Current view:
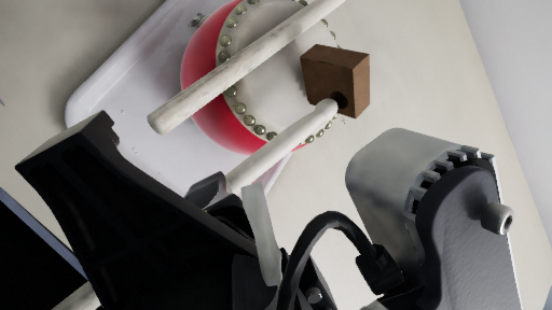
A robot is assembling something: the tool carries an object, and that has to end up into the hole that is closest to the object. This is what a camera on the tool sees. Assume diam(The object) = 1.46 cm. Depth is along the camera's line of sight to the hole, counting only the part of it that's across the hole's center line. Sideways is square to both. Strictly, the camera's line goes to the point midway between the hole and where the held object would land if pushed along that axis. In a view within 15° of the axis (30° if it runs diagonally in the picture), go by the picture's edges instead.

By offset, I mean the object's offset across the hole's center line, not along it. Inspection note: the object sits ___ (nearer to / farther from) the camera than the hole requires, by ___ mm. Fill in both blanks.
Farther from, 1.9 mm
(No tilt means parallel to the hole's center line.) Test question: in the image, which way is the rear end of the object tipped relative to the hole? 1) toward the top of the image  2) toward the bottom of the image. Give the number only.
1
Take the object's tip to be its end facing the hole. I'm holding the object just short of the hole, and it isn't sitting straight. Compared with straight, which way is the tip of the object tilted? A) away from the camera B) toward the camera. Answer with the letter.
B
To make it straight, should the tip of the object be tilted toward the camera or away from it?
The tip should be tilted 7° away from the camera.
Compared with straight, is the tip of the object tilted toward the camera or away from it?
The tip is tilted 7° toward the camera.
